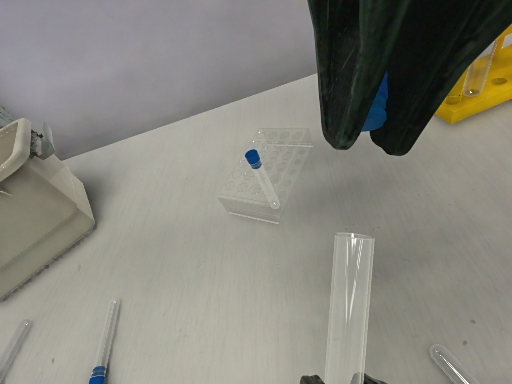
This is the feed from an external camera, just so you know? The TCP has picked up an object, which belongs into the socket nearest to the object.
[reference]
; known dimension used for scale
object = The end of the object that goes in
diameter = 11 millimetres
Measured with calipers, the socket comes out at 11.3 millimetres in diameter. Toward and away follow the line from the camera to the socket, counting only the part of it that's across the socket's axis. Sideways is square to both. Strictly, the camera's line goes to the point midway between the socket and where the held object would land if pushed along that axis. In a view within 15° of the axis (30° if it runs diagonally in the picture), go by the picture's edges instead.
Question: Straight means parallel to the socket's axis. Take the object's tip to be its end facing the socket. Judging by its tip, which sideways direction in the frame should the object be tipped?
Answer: Left

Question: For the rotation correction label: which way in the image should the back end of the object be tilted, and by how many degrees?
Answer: Right, 6°

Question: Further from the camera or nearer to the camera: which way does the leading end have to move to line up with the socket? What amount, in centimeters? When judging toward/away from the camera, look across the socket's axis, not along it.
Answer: Unclear from this view: probably between 0.0 cm and 1.2 cm further. I'd look again from closer, or from another side.

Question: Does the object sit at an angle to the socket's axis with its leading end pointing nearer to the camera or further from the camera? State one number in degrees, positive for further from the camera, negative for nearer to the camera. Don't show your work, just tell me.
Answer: -8

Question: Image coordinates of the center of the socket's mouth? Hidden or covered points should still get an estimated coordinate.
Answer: (354, 235)

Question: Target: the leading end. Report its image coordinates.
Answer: (367, 125)

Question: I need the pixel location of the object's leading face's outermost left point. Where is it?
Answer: (348, 127)

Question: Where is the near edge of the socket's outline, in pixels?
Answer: (354, 237)

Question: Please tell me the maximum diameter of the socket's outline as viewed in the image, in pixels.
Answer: 38

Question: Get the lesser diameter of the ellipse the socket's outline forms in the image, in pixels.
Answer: 4

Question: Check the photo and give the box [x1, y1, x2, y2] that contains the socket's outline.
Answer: [335, 232, 373, 238]

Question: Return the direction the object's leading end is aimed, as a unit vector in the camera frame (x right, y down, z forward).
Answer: [-0.05, 0.98, -0.18]

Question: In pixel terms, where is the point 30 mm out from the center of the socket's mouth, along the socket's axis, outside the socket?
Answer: (361, 143)

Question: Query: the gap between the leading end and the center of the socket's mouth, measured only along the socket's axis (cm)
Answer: 3.5

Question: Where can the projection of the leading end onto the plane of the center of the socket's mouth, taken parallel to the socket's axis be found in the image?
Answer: (358, 236)
